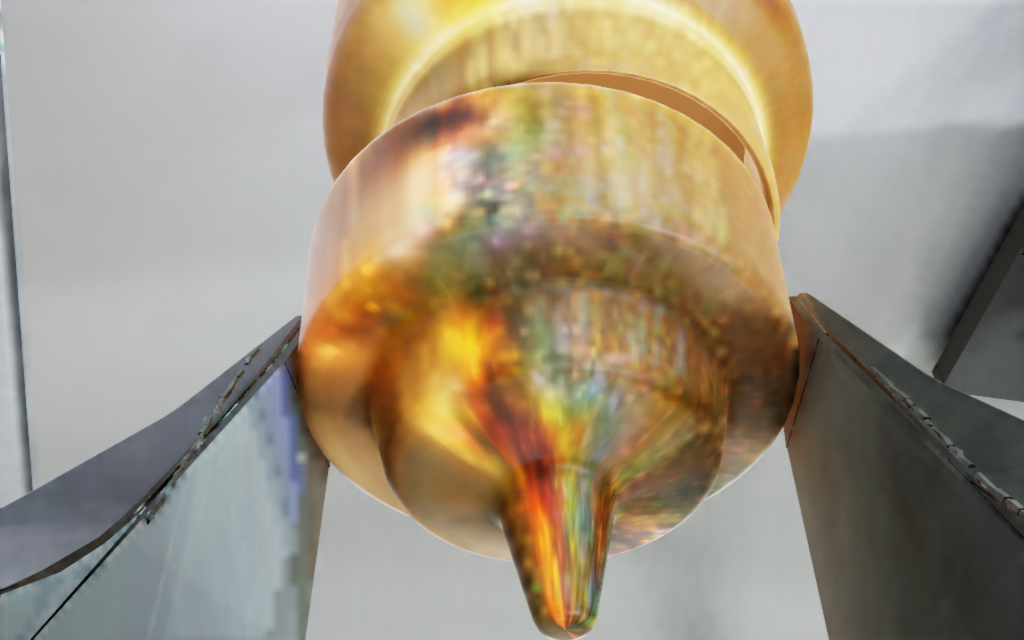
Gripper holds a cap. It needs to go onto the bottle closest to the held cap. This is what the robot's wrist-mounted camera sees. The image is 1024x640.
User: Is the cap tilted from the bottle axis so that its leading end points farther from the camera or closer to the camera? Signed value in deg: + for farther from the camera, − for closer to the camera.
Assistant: -6
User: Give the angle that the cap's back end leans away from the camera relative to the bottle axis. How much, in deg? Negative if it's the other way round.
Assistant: 6
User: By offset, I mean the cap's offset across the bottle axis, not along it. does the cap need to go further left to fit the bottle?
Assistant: no
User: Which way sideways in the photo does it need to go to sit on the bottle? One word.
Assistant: right
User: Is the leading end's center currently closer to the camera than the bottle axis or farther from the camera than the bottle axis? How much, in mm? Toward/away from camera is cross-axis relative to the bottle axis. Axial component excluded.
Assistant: Farther, 0.1 mm
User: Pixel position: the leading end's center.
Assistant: (542, 272)
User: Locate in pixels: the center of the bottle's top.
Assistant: (579, 244)
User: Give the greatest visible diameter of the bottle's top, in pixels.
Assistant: 405 px
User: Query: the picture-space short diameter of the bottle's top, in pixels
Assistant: 326 px
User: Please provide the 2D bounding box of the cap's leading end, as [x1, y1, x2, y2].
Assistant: [310, 79, 774, 419]
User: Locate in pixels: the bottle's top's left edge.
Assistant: (379, 263)
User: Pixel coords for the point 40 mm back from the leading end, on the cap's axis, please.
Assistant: (554, 542)
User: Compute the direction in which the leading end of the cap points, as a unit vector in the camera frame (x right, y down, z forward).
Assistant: [-0.01, -0.71, 0.70]
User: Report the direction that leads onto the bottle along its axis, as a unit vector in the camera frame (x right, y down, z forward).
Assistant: [-0.02, -0.64, 0.77]
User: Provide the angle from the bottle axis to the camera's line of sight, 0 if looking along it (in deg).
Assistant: 36°
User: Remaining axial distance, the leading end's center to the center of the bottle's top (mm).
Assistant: 4.8 mm
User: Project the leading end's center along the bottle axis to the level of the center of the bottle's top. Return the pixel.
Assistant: (540, 249)
